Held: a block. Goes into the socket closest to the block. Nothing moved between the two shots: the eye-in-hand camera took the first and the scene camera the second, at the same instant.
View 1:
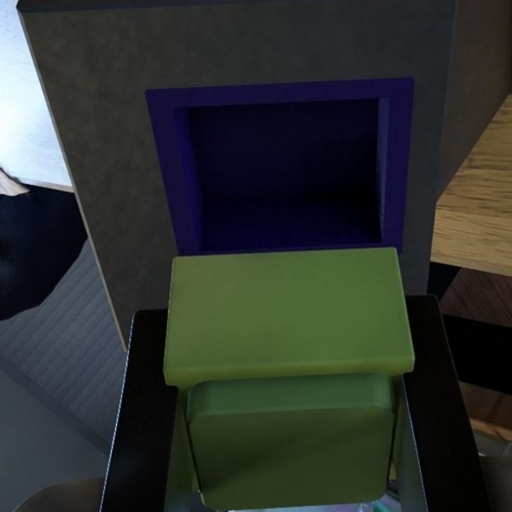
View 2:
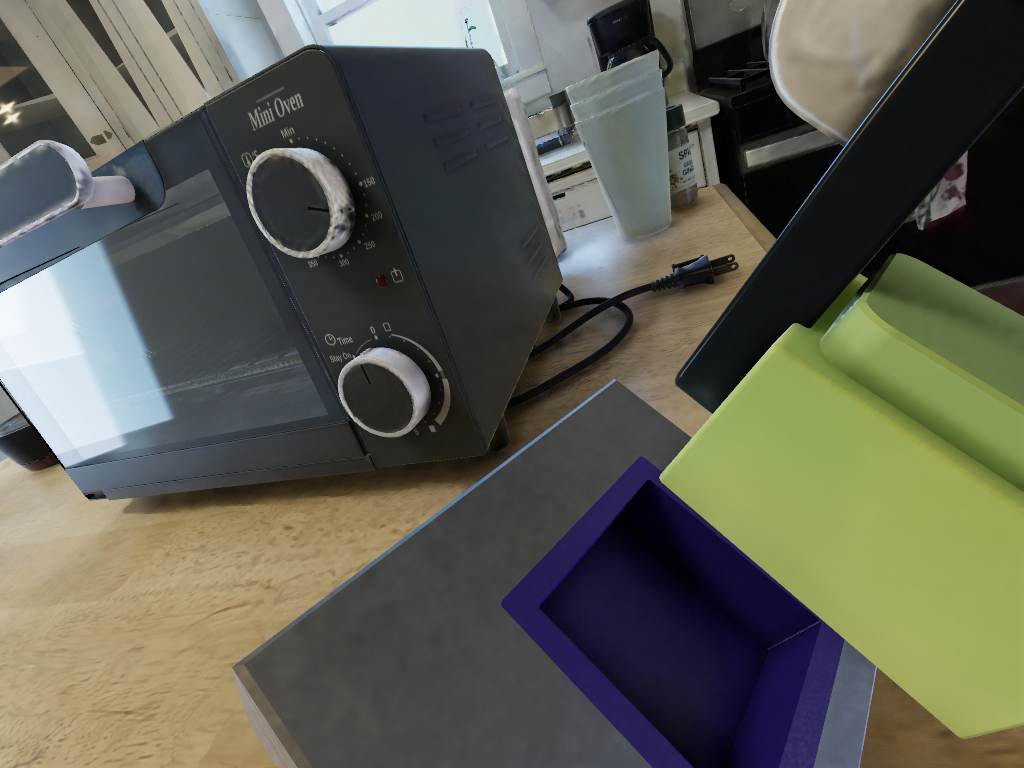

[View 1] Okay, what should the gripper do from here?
It's lined up and straight, so slide it straight in.
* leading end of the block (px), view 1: (288, 319)
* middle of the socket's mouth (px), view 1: (286, 180)
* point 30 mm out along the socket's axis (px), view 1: (290, 314)
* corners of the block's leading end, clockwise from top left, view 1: (172, 255), (396, 245), (384, 373), (195, 382)
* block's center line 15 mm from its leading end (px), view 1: (291, 404)
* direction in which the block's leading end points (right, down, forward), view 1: [-0.06, -0.68, 0.73]
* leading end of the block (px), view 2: (827, 507)
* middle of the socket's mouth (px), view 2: (690, 614)
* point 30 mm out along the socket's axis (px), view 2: (824, 515)
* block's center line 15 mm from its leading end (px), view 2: (939, 424)
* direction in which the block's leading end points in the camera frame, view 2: [-0.30, 0.70, 0.65]
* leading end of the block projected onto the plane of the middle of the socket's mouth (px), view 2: (688, 611)
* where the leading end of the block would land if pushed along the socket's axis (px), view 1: (284, 180)
